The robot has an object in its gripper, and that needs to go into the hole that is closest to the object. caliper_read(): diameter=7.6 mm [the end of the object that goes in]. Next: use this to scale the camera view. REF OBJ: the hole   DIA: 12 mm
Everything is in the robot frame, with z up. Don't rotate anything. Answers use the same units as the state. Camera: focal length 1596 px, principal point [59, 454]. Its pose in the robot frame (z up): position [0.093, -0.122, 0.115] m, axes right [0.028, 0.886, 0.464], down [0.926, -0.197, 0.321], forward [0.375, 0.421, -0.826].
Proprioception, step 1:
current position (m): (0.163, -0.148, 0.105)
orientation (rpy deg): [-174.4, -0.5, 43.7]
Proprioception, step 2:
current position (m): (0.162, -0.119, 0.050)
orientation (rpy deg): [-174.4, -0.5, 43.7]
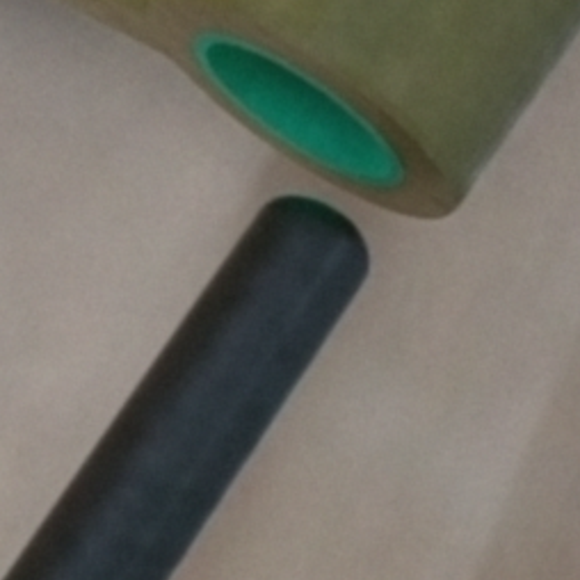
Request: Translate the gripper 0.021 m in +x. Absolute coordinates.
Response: (0.183, -0.119, 0.050)
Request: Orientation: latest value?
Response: [-174.4, -0.5, 43.7]
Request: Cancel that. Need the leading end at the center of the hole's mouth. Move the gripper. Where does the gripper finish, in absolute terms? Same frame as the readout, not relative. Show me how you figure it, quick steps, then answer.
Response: Now at (0.162, -0.119, 0.050)
Move by (-0.005, -0.001, -0.002)
x: 0.162 - 0.005 = 0.157
y: -0.119 - 0.001 = -0.120
z: 0.050 - 0.002 = 0.048
Answer: (0.157, -0.120, 0.048)
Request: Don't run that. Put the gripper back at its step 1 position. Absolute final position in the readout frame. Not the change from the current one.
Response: (0.163, -0.148, 0.105)
